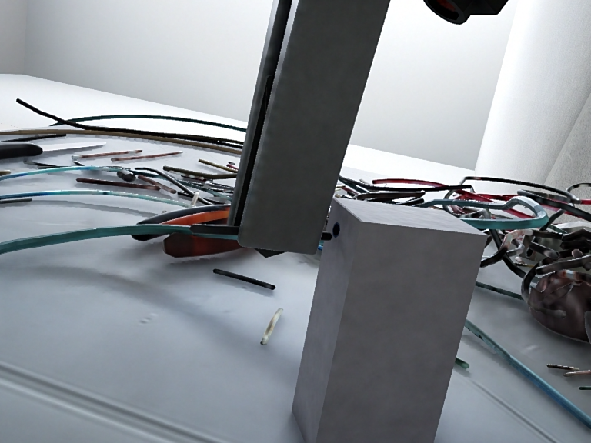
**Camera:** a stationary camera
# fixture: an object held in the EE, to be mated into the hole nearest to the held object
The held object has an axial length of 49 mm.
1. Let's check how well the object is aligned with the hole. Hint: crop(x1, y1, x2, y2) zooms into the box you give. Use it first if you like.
crop(290, 190, 390, 290)
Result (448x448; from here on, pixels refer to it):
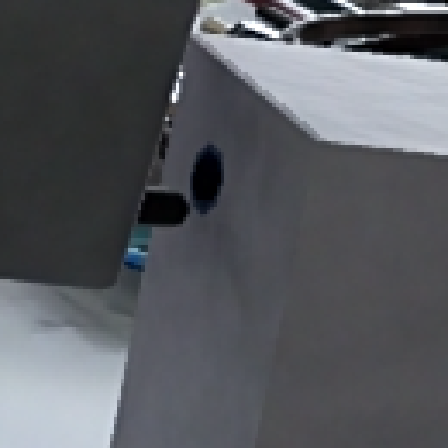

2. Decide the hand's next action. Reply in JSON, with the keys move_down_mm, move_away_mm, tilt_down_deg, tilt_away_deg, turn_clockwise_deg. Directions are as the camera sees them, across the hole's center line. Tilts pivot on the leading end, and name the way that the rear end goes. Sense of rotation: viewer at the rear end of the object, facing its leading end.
{"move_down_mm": -2.4, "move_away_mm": 1.0, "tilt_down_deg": -2, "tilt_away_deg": 7, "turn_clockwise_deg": 0}

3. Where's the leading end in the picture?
[191, 209]

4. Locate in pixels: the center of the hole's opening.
[206, 179]

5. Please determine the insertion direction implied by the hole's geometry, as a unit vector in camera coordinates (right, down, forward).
[0.96, 0.10, 0.27]

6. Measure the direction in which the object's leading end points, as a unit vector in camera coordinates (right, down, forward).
[0.92, 0.06, 0.39]

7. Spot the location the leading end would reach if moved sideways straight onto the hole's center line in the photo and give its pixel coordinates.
[190, 177]

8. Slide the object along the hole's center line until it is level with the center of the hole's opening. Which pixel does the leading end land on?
[207, 211]
